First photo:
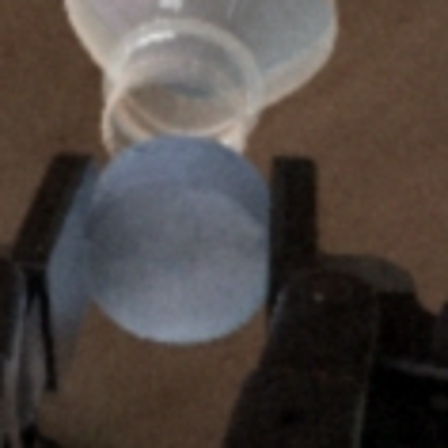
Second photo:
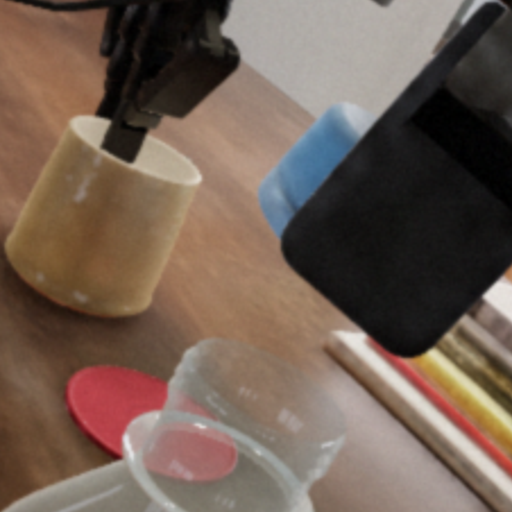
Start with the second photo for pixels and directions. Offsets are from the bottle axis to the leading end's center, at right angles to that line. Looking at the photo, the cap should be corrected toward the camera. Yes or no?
No
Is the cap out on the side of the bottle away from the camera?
No
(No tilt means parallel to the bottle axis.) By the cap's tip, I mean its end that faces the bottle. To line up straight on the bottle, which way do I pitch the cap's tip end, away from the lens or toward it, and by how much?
Toward the lens, 2.6°
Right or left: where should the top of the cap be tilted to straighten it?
left
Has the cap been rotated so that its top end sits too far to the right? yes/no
yes
